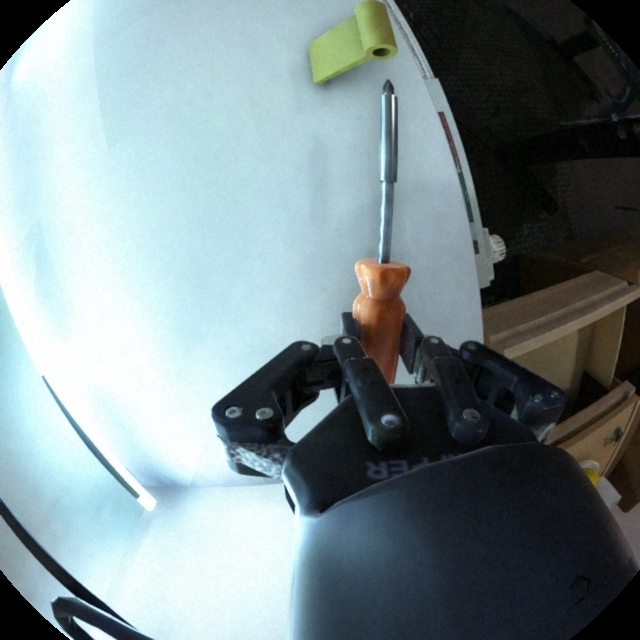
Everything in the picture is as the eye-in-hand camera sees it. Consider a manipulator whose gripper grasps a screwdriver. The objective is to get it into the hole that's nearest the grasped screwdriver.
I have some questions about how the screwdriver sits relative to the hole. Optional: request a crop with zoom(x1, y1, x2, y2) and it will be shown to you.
zoom(340, 20, 460, 140)
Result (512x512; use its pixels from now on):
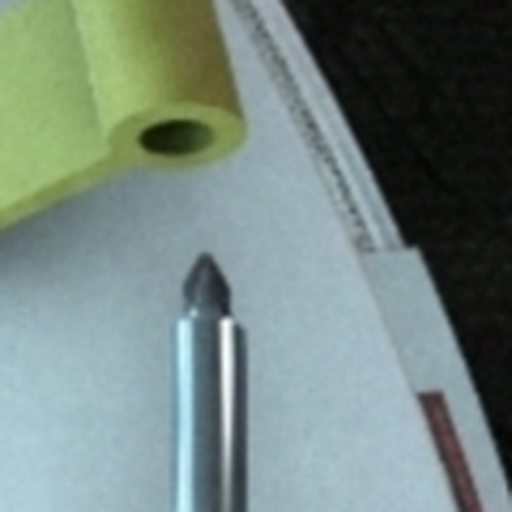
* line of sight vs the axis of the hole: 58 deg
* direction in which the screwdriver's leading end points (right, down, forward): [0.01, -0.91, -0.41]
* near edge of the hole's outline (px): (172, 119)
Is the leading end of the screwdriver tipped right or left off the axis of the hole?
right
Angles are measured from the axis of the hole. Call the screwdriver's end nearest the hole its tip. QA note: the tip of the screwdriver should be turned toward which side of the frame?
Left
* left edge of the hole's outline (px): (137, 142)
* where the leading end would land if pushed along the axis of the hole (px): (180, 135)
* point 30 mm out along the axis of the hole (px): (215, 329)
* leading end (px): (205, 253)
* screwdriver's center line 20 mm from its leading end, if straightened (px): (230, 390)
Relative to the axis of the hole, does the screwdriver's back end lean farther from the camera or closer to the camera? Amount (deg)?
0 deg
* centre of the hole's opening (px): (177, 138)
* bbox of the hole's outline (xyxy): [137, 119, 216, 156]
